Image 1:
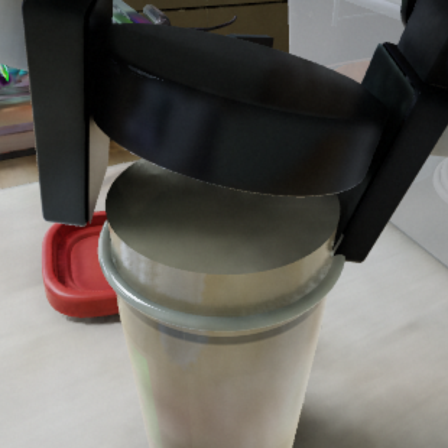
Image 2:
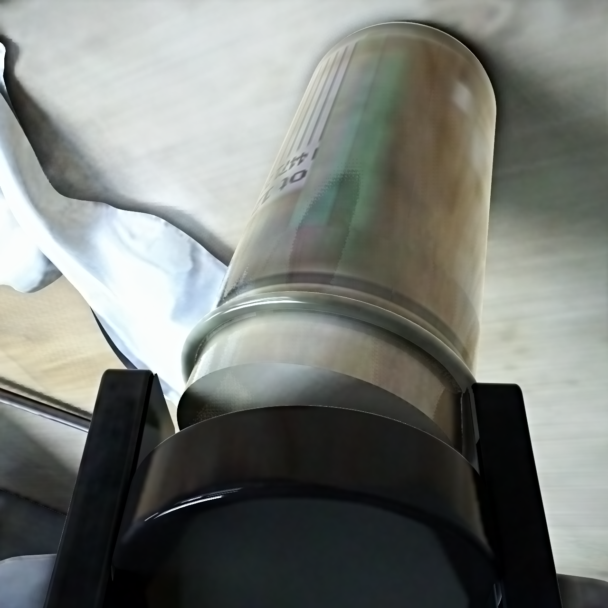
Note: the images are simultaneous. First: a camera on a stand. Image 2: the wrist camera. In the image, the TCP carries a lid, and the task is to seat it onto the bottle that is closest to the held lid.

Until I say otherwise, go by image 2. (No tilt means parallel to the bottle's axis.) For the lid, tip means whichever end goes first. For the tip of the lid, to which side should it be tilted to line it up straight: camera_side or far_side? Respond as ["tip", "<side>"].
["tip", "camera_side"]
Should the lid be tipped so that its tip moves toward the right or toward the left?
Its tip should move toward the right.
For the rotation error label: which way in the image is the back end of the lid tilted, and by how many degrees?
Right, 10°
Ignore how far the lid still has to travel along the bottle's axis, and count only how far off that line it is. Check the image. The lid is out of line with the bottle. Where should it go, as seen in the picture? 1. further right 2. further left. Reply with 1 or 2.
2
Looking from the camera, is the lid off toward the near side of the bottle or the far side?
Near side
